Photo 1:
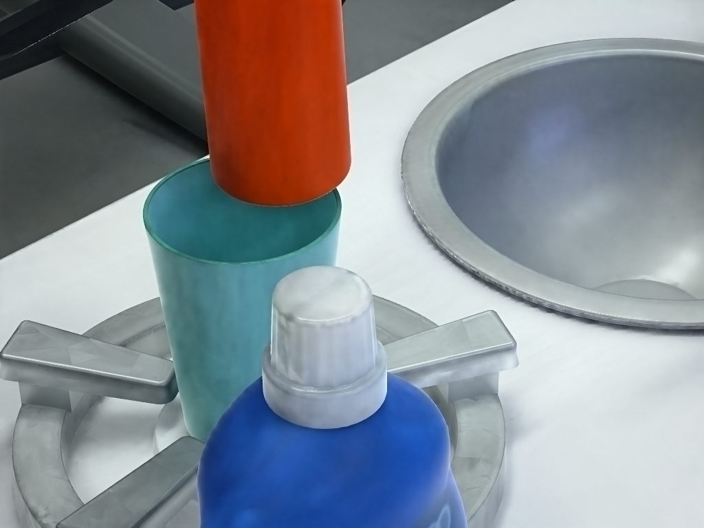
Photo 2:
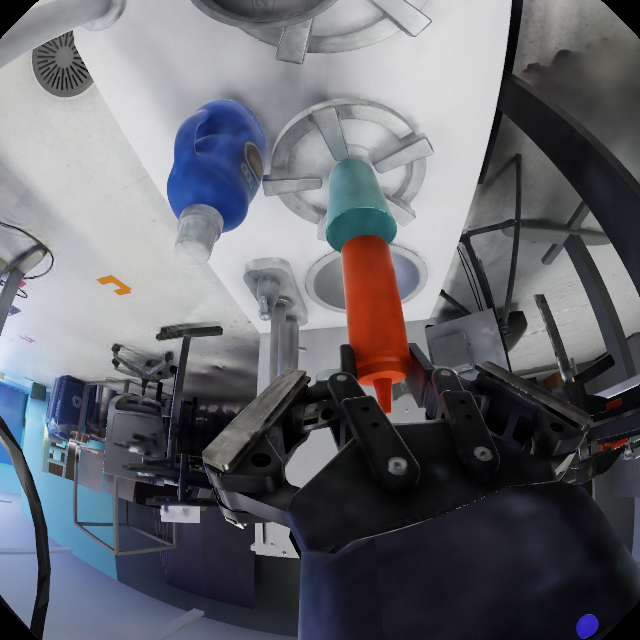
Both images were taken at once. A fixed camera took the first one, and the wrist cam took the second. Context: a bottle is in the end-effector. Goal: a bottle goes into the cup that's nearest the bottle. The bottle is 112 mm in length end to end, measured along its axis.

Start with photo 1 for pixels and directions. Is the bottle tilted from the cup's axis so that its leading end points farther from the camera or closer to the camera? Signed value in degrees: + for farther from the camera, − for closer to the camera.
1

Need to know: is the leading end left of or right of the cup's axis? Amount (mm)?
10.1 mm right

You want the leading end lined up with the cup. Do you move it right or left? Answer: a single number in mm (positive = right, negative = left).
-10.1

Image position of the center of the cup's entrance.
[242, 206]

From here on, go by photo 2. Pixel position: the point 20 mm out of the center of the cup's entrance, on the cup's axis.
[365, 256]

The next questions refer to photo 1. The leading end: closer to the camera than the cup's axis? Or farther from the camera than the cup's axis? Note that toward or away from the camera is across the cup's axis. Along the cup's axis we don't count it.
farther

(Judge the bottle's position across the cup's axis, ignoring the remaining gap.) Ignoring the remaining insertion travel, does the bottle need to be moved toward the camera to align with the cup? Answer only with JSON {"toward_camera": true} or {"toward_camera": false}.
{"toward_camera": true}

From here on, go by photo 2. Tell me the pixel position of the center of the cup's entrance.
[361, 233]

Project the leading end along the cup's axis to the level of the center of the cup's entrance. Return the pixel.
[364, 247]

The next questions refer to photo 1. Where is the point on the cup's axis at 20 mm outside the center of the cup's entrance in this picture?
[238, 138]

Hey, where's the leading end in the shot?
[281, 167]

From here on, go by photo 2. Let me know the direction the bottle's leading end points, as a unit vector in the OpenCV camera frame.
[-0.02, -0.87, 0.49]

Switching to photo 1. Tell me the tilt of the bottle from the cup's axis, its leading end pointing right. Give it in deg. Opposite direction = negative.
2

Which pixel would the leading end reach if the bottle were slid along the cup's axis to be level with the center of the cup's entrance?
[281, 180]

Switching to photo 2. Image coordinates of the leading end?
[365, 251]
